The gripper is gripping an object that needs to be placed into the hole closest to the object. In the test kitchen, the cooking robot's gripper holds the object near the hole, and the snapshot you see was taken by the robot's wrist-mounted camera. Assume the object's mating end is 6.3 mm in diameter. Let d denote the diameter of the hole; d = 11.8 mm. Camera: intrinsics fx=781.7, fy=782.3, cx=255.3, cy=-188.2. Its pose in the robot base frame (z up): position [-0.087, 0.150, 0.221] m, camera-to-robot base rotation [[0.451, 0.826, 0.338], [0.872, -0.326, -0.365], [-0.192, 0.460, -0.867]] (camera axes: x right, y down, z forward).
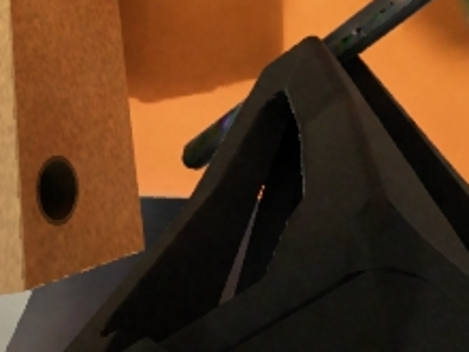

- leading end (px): [187, 161]
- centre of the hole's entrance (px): [58, 189]
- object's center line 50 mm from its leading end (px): [366, 26]
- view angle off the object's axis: 55°
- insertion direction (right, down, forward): [-0.87, 0.33, 0.37]
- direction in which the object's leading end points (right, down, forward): [-0.72, 0.64, 0.27]
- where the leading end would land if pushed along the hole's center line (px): [72, 183]
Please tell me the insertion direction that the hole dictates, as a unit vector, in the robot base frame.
[0.00, -1.00, 0.00]
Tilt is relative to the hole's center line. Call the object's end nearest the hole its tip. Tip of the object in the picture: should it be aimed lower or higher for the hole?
higher
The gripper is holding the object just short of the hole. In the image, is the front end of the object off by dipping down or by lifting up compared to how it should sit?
down
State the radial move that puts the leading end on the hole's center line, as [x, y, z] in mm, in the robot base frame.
[-3.1, 0.0, 4.0]
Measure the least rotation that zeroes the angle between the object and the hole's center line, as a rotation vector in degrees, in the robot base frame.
[11, 0, -18]
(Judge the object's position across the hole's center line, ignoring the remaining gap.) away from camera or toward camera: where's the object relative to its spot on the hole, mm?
away from camera, 5.0 mm
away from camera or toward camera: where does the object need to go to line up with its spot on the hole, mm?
toward camera, 5.0 mm
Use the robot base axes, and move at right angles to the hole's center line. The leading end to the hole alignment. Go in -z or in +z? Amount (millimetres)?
+z, 4.0 mm
